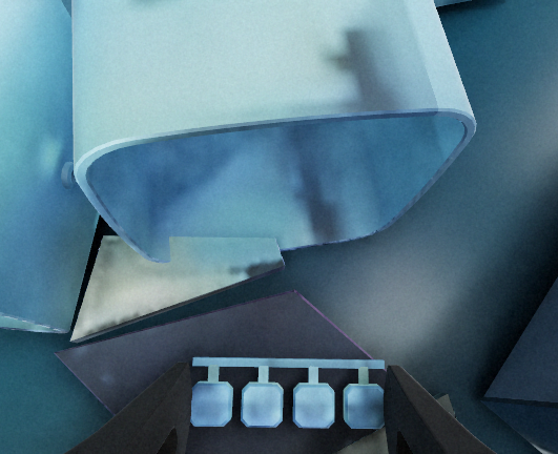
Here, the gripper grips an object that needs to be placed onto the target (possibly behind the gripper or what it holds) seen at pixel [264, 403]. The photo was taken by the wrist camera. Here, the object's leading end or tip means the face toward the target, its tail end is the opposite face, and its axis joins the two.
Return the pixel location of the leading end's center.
(288, 390)
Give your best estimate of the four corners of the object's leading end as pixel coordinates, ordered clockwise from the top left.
(194, 356), (382, 359), (384, 426), (190, 423)
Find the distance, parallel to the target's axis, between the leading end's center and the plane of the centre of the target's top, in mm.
Unclear when looking along the axis: probably 0 to 11 mm. A side view would help.
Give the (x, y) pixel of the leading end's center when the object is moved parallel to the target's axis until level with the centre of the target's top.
(286, 390)
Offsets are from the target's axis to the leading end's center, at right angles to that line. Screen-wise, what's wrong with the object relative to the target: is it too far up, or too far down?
It's too far up on the screen.
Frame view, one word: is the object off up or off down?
up
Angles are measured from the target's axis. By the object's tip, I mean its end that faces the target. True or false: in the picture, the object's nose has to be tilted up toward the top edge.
False
